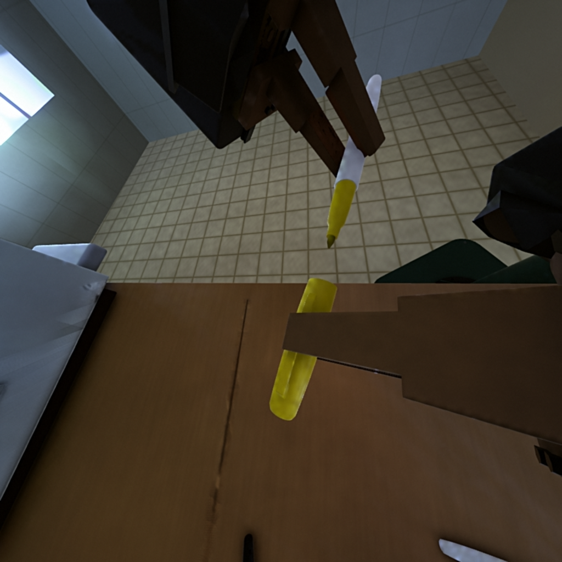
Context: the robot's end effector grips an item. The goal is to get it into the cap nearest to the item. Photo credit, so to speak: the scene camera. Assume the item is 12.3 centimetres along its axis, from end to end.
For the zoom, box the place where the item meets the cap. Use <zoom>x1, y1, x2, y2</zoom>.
<zoom>260, 190, 390, 320</zoom>
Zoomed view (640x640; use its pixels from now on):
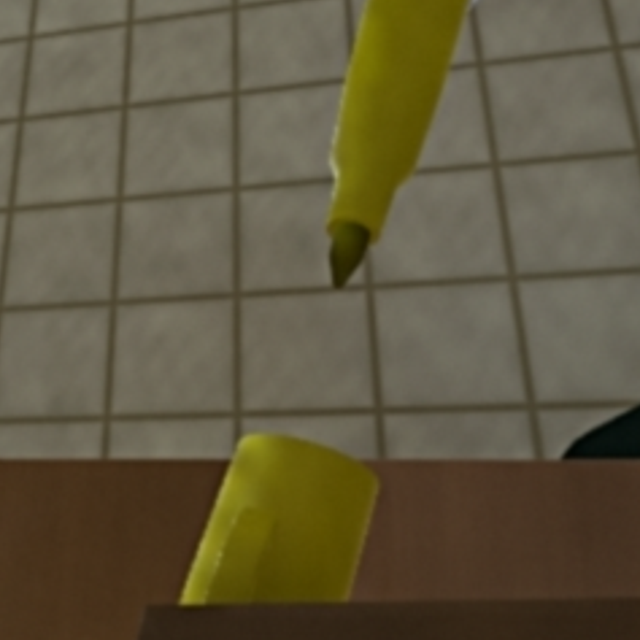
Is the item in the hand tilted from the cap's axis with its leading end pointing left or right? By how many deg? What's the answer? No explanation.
3 degrees right
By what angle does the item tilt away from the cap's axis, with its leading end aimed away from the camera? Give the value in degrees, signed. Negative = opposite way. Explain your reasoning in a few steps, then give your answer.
Leading end at x=337, y=285
30 mm back along its center line: x=407, y=36
If it were straight, that would be at x=417, y=46
The difference has a component of 8.7 px closer to the camera
At about 7.76 px/mm, that's 8.7 / 7.76 = 1.1 mm
Its tail end leans asin(1.1 / 30) = 2° that way, so its leading end points farther from the camera
Answer: +2
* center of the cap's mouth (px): x=306, y=465
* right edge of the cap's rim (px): x=369, y=485
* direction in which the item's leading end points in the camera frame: [-0.31, 0.92, -0.23]
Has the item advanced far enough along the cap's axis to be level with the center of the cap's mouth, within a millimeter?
no
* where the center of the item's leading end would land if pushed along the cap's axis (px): x=283, y=450
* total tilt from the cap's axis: 3 degrees
